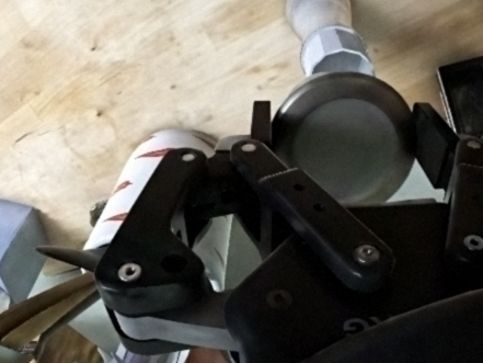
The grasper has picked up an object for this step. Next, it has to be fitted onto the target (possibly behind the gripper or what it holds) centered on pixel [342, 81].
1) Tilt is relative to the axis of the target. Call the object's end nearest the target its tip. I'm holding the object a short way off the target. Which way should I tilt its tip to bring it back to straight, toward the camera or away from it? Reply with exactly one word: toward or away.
toward

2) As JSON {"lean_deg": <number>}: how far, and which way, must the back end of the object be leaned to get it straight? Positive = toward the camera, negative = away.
{"lean_deg": -14}

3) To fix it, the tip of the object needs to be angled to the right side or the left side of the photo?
It needs to be angled to the right side.

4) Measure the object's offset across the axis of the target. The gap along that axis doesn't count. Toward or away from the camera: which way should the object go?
Toward the camera

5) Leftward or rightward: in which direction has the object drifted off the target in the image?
Leftward

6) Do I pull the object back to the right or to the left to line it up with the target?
right

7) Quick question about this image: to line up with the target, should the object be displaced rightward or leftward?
It should be displaced rightward.
